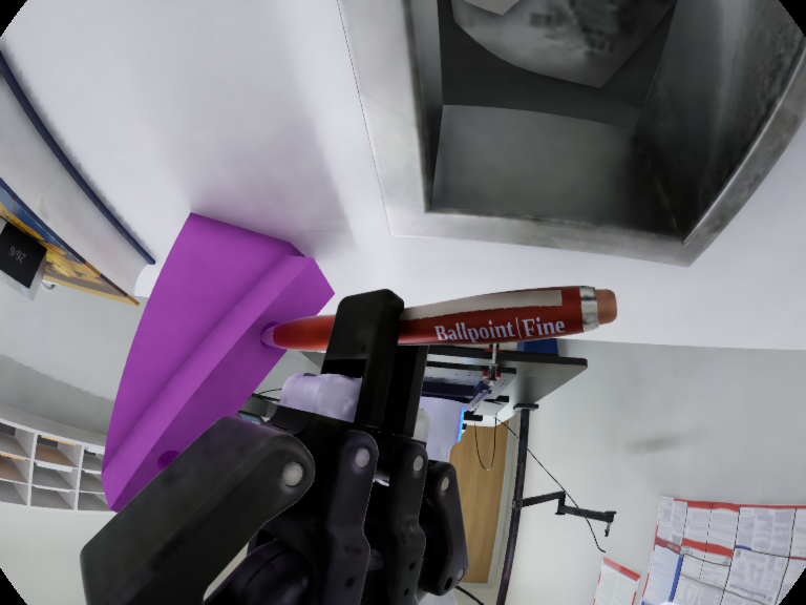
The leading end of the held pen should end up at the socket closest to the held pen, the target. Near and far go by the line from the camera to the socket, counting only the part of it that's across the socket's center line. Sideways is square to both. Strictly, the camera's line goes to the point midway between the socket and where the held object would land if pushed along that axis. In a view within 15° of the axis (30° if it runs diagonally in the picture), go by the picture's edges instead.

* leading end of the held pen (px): (263, 337)
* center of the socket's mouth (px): (272, 336)
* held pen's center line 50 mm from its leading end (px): (340, 332)
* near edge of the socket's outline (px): (261, 330)
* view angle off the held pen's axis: 32°
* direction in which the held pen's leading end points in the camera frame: [-0.82, 0.11, 0.56]
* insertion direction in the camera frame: [-0.80, -0.15, 0.59]
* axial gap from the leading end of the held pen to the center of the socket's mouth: 1.7 mm
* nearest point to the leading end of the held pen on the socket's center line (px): (274, 336)
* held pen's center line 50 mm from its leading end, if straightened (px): (336, 370)
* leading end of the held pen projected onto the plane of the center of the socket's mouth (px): (261, 336)
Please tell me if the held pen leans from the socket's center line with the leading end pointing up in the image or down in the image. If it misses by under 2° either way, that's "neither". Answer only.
down
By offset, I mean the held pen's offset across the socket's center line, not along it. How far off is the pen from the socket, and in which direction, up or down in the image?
2.3 mm down
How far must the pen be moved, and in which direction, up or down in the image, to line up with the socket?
2.3 mm up
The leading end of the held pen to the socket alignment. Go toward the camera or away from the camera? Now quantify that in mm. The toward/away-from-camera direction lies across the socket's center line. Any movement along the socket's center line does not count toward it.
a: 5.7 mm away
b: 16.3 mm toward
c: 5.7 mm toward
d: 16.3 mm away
a
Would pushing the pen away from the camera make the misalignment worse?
No
